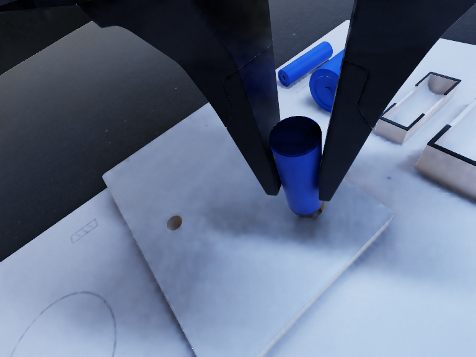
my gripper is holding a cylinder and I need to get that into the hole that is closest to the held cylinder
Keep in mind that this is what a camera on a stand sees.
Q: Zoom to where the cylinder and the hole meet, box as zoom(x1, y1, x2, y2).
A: zoom(220, 80, 390, 250)
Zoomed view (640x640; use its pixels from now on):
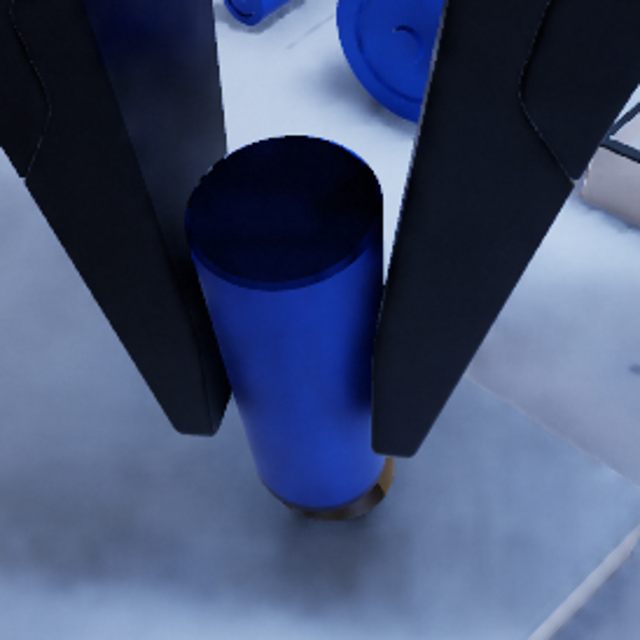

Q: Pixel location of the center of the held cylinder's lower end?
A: (318,453)

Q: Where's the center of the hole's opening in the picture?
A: (328,464)

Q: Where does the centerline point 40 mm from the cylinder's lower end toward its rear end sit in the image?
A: (292,275)

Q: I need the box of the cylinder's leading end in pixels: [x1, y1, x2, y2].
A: [254, 397, 385, 513]

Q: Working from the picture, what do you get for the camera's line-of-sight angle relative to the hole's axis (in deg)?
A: 30°

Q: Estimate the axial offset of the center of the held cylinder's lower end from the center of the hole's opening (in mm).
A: 8.7 mm

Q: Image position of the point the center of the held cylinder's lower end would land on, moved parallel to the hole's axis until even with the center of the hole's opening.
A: (319,486)

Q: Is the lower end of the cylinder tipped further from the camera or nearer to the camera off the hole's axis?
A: further

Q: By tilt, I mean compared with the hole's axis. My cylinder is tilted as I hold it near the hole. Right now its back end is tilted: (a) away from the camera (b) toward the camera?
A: b

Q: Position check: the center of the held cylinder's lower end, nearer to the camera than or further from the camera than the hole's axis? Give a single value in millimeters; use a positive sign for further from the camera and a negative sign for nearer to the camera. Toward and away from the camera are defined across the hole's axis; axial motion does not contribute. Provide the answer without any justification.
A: -3.4

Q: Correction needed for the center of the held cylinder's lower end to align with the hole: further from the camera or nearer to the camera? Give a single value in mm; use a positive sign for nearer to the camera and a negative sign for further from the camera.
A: -3.4

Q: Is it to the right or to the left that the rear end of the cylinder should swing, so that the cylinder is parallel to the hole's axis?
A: right

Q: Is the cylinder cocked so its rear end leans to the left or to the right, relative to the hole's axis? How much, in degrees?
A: left, 2°
